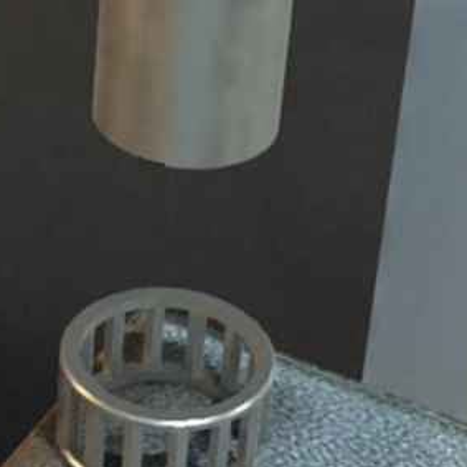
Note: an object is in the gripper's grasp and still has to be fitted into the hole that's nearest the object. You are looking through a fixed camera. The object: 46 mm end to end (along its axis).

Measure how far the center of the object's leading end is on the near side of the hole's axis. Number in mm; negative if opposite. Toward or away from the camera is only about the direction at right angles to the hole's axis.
2.2
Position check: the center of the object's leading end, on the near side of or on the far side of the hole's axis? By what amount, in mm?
2.2 mm to the near side
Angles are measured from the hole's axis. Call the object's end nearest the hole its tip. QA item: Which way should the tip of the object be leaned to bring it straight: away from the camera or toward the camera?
The tip should be leaned 4.3° away from the camera.
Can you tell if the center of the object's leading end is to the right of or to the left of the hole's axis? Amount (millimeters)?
0.3 mm left
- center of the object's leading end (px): (185, 122)
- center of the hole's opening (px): (168, 352)
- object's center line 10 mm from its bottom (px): (192, 40)
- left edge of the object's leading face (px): (92, 113)
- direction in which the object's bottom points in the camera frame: [-0.14, 0.79, 0.60]
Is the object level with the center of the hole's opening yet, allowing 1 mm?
no
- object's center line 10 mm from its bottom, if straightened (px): (191, 44)
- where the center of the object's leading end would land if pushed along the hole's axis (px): (165, 364)
